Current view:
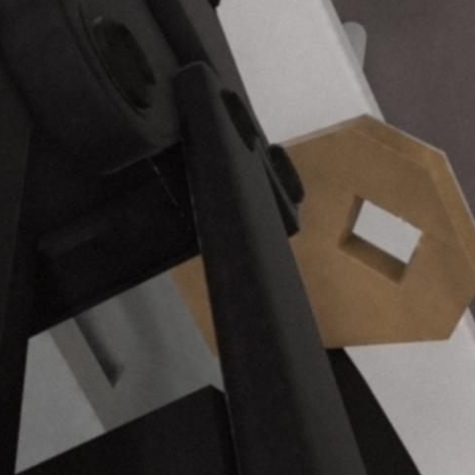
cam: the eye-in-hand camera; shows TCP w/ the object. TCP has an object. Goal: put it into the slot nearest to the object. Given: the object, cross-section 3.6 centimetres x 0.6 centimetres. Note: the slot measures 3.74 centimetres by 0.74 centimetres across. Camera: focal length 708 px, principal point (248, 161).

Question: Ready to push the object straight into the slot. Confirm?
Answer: Not yet. Swing the object's back end 5 degrees toward the top of the picture and 25 degrees away from the viewer, pivoting on its leading end. Twist it 2 degrees anticlockwise, as seen from its back end. Move the object 1 mm toward the top of the picture and 5 mm toward the viewer. Then push it straight in.
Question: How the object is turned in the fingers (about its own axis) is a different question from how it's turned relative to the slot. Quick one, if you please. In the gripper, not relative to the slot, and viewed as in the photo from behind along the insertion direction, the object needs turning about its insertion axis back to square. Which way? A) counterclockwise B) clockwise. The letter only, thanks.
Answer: A
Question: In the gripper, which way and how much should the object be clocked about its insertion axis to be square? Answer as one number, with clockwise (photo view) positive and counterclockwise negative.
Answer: -2°
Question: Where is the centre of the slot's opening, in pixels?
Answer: (77, 302)
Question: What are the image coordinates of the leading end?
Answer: (181, 271)
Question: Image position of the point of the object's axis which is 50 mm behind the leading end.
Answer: (396, 229)
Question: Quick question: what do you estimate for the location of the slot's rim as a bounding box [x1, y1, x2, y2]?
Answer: [23, 213, 125, 389]
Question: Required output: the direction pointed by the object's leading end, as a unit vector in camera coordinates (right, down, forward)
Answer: [-0.71, 0.23, 0.66]
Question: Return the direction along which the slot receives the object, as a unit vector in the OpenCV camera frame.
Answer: [-0.89, 0.35, 0.29]
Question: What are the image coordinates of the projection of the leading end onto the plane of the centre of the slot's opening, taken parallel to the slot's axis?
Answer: (91, 302)
